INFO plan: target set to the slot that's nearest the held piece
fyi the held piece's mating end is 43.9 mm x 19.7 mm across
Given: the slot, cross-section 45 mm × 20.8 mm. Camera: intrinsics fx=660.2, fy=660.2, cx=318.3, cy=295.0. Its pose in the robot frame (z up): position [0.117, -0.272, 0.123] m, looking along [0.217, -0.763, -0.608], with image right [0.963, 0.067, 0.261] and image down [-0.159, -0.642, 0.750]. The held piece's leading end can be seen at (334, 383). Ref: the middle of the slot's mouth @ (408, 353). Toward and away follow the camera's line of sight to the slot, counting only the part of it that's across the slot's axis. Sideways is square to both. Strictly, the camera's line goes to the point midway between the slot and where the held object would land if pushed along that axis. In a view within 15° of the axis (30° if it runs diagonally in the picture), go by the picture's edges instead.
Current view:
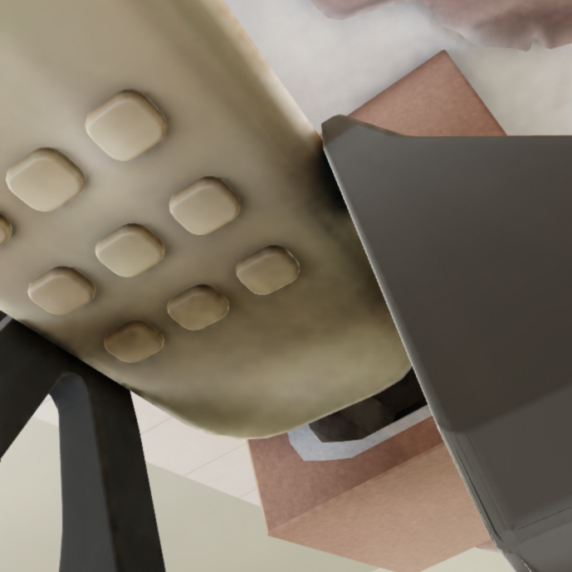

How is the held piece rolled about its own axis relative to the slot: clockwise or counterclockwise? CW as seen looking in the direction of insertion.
clockwise
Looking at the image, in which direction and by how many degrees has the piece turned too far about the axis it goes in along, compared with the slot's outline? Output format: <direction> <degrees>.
clockwise 5
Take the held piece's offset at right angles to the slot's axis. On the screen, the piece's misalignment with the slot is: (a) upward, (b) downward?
(b) downward
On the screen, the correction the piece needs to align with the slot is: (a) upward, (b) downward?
(a) upward
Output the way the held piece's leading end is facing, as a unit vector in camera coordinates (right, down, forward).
[0.52, 0.55, 0.66]
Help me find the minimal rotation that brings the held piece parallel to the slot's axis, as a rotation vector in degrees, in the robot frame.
[7, 5, 1]
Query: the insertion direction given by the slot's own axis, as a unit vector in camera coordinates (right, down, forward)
[0.50, 0.43, 0.75]
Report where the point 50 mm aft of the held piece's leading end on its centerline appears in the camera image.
(124, 191)
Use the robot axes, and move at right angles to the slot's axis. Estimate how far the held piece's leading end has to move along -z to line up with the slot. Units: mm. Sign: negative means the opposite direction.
+3.0
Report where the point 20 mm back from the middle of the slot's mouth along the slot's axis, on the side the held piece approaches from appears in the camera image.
(356, 305)
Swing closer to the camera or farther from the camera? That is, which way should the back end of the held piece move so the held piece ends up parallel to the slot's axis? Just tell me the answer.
closer
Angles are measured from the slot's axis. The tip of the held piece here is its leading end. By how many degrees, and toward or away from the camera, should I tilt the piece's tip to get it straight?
7 degrees, away from the camera.
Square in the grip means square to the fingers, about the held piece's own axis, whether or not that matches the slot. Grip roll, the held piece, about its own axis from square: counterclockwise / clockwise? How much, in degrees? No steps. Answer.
clockwise, 6 deg
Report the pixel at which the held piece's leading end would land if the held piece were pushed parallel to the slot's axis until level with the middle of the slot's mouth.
(357, 398)
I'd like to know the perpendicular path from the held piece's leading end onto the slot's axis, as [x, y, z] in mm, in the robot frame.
[9.7, 6.9, -3.0]
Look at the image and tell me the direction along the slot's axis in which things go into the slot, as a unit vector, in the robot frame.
[0.58, -0.82, 0.00]
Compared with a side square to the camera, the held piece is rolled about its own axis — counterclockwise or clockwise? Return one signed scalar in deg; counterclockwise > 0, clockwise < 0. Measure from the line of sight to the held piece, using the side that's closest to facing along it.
-31
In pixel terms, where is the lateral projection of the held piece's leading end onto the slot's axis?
(388, 334)
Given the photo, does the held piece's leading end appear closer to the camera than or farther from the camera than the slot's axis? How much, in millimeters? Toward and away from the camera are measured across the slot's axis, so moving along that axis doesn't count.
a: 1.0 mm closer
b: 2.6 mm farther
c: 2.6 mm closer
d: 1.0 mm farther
b
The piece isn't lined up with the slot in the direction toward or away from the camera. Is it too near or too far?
Too far
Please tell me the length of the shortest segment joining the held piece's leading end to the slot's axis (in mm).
12.3 mm
